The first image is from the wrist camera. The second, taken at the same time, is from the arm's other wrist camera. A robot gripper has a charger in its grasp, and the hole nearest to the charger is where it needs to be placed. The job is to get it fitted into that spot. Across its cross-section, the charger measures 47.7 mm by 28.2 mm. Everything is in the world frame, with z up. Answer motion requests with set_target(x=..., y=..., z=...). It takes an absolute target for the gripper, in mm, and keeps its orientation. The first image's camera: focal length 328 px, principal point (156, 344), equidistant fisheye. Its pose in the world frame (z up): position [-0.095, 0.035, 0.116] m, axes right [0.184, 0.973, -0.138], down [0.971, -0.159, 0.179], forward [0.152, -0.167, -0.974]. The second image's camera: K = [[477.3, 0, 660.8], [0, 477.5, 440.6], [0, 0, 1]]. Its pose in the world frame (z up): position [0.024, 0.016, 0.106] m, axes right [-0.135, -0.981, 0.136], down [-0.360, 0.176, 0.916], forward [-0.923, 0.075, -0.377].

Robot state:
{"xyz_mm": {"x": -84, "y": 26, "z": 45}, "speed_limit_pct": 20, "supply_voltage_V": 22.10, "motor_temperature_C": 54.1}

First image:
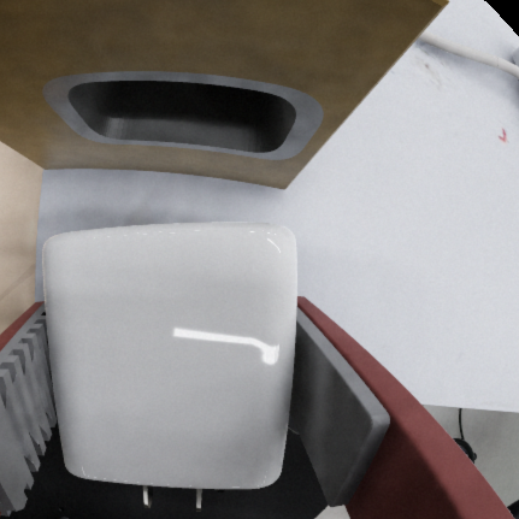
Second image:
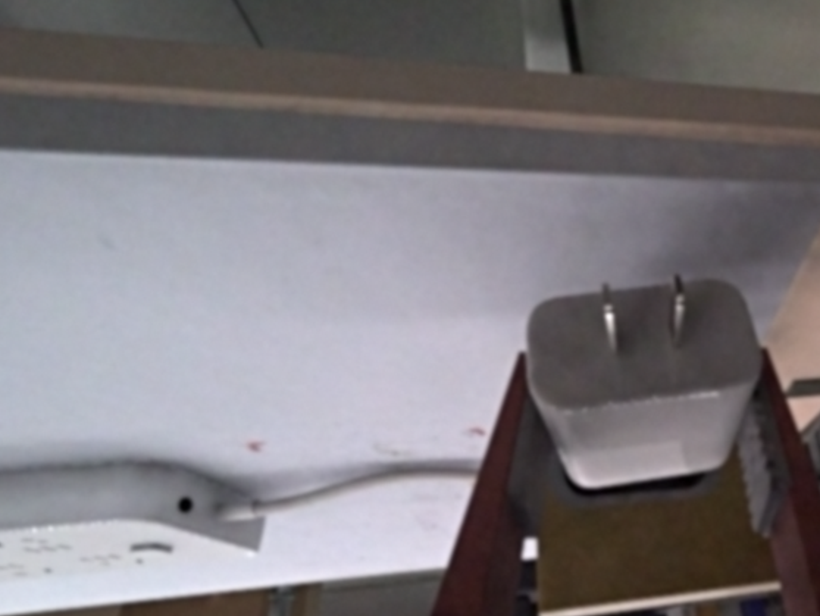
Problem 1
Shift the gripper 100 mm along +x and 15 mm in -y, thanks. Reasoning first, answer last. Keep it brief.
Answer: Now at {"x": -84, "y": 26, "z": 45}
Move by {"x": 100, "y": -15, "z": 0}
x: -84 + 100 = 16
y: 26 - 15 = 11
z: 45 + 0 = 45
Answer: set_target(x=16, y=11, z=45)

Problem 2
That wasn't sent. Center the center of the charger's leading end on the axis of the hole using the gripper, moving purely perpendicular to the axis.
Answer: set_target(x=-85, y=24, z=37)
